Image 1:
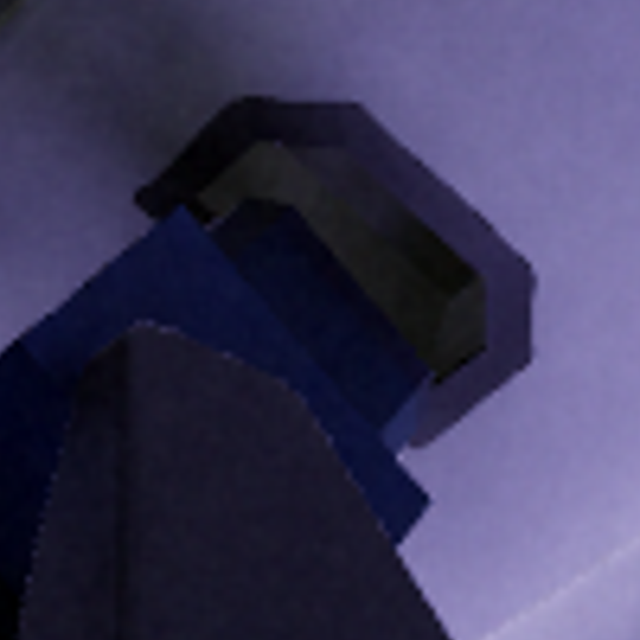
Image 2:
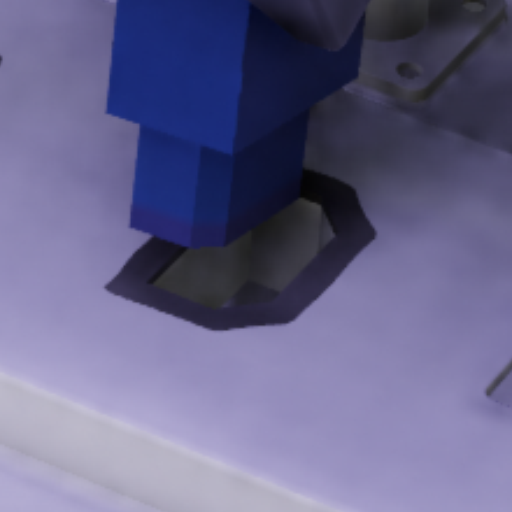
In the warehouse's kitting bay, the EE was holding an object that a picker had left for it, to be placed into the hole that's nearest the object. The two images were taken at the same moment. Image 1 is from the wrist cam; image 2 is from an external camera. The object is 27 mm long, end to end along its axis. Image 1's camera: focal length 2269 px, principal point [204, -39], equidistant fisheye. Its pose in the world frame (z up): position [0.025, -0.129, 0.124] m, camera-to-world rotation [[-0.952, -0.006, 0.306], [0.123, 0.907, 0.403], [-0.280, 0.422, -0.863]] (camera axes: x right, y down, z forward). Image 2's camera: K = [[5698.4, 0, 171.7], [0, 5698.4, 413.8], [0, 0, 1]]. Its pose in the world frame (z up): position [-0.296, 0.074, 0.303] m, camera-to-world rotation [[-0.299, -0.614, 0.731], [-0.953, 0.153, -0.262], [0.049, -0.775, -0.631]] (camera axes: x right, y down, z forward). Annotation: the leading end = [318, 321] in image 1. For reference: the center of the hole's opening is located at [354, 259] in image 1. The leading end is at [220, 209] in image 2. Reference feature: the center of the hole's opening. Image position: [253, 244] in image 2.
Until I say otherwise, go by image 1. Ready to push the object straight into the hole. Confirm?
Not yet. Tilt the object's rear end 12.5 degrees to the right, pivoting on its leading end. Shift the object 3.0 mm toward the viewer. Then guide it straight in.
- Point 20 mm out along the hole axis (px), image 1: [265, 466]
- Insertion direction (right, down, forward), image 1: [0.28, -0.42, 0.86]
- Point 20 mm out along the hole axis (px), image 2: [267, 48]
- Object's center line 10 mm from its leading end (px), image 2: [232, 99]
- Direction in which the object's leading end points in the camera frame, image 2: [-0.09, 0.89, 0.45]
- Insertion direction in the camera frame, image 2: [-0.05, 0.77, 0.63]
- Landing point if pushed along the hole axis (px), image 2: [218, 237]
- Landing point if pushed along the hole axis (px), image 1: [329, 293]

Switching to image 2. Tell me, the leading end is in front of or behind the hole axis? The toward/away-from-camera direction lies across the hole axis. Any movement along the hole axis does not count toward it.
Behind

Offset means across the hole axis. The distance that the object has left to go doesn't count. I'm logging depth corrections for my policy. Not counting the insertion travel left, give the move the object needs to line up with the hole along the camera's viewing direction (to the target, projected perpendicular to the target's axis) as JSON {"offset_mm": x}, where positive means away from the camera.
{"offset_mm": -0.7}
